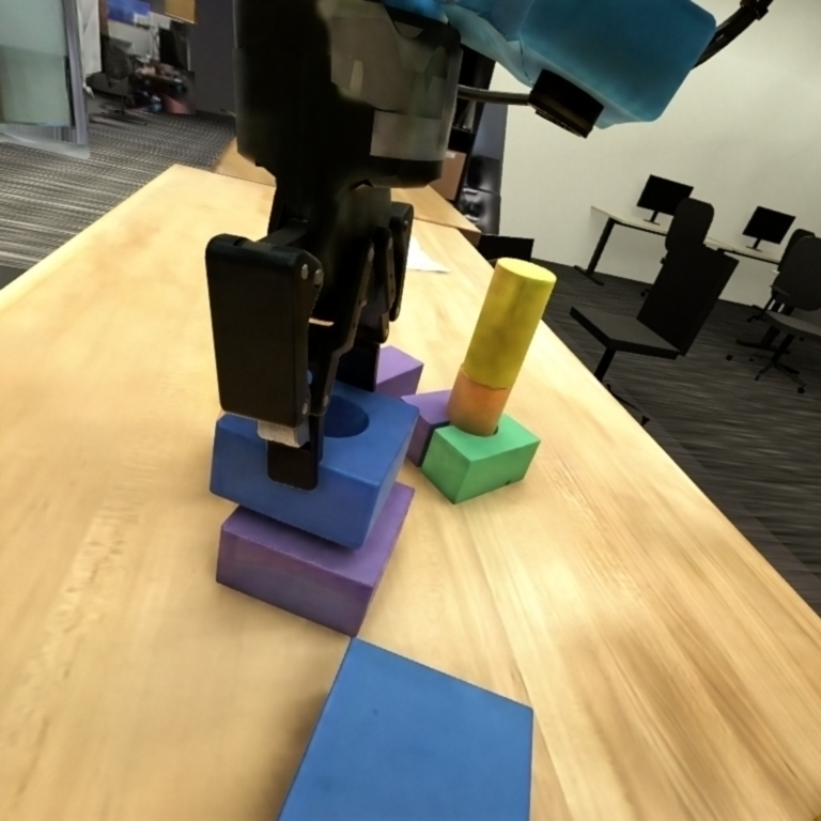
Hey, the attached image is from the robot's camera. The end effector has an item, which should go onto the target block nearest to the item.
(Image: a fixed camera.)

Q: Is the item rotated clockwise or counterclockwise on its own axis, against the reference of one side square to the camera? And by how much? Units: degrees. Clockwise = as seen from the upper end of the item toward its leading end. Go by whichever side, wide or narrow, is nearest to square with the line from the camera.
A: clockwise, 16°
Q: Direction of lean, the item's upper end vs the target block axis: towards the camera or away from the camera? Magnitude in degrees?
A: 0°
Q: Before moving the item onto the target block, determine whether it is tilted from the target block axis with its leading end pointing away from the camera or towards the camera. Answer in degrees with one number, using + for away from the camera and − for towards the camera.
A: 0
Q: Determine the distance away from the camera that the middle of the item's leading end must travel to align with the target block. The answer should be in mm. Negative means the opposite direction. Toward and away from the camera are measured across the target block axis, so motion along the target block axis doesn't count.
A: -8.8
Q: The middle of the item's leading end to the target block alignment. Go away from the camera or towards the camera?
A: towards
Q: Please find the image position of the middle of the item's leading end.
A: [315, 475]
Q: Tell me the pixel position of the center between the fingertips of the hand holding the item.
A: [326, 451]
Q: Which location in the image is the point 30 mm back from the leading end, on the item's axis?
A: [325, 427]
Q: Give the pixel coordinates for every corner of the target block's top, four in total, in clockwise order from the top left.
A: [293, 441], [417, 487], [375, 588], [218, 526]
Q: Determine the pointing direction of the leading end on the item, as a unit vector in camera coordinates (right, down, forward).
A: [-0.25, 0.83, 0.49]
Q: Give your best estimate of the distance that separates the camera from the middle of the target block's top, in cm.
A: 26.9 cm
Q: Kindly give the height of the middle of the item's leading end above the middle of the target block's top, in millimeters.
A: 9.4 mm
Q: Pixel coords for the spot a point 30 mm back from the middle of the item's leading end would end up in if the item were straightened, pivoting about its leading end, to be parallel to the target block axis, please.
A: [325, 427]
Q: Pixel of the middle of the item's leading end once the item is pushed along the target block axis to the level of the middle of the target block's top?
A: [312, 489]
